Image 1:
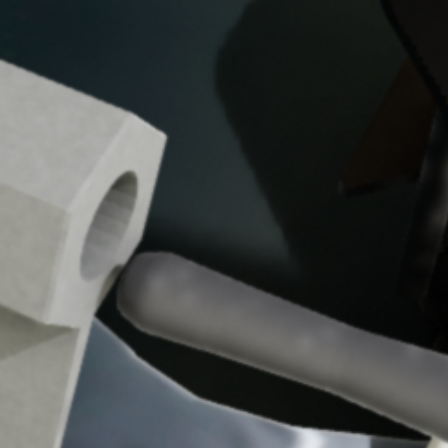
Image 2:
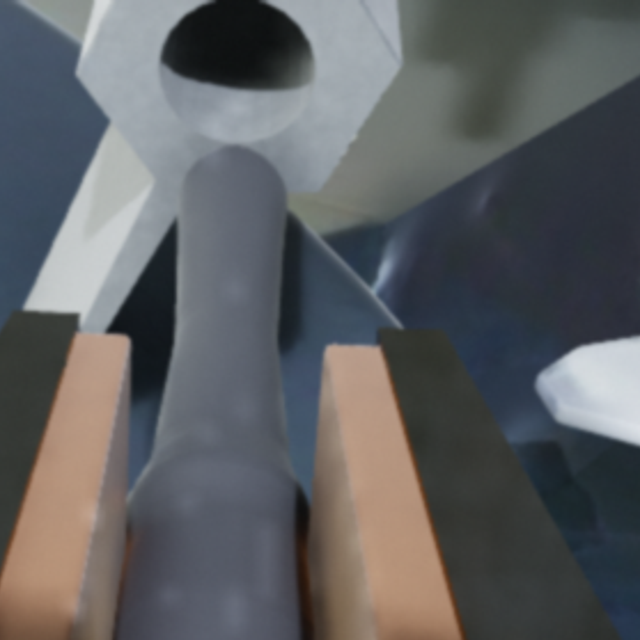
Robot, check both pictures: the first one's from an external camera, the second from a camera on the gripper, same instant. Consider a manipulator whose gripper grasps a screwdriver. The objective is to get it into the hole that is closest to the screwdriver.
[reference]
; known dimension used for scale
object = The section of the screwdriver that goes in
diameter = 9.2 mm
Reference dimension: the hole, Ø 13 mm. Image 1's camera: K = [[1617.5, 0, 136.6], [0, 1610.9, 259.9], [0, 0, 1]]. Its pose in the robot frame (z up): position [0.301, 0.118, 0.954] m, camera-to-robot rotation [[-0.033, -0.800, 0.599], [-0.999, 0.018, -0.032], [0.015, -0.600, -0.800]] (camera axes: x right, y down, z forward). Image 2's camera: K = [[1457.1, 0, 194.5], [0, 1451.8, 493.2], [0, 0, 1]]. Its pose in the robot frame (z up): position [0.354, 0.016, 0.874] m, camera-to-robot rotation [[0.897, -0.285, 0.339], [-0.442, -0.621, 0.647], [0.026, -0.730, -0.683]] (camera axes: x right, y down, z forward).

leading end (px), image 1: (123, 279)
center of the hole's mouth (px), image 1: (109, 226)
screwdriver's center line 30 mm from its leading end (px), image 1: (374, 371)
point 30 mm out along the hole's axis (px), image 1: (366, 336)
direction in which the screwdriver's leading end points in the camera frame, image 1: [-0.89, -0.32, 0.32]
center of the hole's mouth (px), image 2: (237, 72)
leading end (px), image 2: (233, 176)
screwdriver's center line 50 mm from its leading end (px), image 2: (216, 552)
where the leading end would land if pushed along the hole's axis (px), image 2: (234, 166)
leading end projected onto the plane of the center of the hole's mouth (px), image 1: (110, 274)
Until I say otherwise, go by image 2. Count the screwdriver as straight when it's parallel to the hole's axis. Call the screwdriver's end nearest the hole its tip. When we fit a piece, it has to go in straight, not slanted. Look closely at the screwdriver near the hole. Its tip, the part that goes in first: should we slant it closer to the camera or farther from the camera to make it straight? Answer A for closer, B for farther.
A
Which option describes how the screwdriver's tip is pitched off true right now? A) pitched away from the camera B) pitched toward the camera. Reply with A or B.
A
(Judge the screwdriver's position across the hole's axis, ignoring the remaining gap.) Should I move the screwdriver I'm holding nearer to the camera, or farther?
I should move it nearer.
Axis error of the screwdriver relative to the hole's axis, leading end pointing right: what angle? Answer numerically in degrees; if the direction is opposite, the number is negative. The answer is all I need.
-1
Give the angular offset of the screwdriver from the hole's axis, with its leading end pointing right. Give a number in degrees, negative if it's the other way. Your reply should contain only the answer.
-1
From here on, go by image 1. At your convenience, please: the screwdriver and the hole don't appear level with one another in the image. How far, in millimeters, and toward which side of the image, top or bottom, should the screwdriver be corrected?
Toward the top, 4.7 mm
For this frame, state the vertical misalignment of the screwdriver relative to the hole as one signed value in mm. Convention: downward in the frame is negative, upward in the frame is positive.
-4.7 mm
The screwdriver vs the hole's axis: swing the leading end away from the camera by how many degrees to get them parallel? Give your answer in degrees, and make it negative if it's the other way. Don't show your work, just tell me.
-3
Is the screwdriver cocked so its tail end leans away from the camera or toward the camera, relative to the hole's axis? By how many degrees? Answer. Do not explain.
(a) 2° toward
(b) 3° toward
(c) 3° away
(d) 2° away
b
